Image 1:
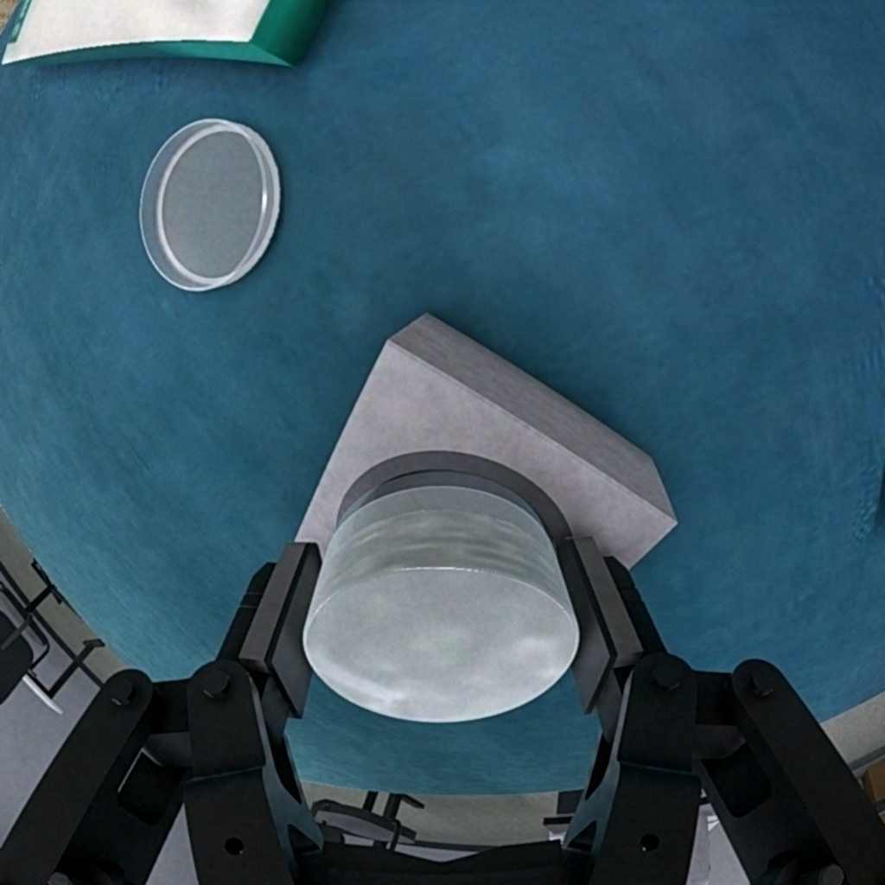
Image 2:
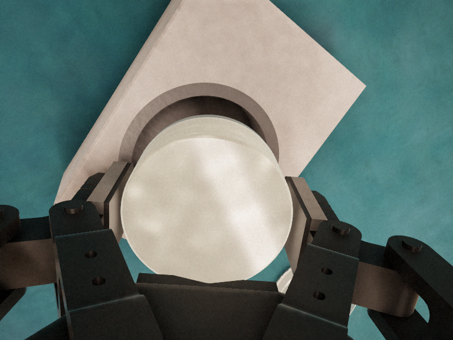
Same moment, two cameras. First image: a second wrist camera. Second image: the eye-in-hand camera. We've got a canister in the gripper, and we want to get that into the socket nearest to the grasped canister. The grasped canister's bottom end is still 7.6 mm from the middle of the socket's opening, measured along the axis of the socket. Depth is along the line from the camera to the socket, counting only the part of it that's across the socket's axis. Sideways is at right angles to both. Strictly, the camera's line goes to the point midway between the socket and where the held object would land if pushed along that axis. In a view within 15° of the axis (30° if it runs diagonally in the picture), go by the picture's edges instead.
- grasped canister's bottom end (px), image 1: (440, 565)
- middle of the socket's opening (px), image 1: (450, 559)
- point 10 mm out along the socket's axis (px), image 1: (443, 585)
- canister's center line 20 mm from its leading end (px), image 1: (440, 625)
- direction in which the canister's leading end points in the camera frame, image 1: [-0.01, -0.45, 0.89]
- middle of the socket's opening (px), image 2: (202, 165)
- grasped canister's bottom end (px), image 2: (208, 182)
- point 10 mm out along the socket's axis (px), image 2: (207, 174)
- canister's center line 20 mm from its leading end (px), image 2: (207, 204)
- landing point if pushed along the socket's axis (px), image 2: (204, 175)
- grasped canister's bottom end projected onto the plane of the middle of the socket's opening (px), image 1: (446, 546)
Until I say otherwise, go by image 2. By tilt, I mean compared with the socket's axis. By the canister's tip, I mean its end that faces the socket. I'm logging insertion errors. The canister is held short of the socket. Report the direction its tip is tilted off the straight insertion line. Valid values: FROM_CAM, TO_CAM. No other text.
FROM_CAM
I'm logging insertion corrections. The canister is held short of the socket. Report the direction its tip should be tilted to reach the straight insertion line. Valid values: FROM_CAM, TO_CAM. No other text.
TO_CAM
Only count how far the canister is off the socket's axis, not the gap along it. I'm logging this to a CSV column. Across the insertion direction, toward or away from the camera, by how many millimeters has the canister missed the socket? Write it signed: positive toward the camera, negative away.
-4.7
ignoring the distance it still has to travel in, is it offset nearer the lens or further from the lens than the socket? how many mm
further from the lens, 4.7 mm
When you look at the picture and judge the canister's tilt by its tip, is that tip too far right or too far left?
The tip is too far right.
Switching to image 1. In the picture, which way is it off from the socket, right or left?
left
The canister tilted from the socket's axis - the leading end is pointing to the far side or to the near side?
far side
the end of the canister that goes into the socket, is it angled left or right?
left
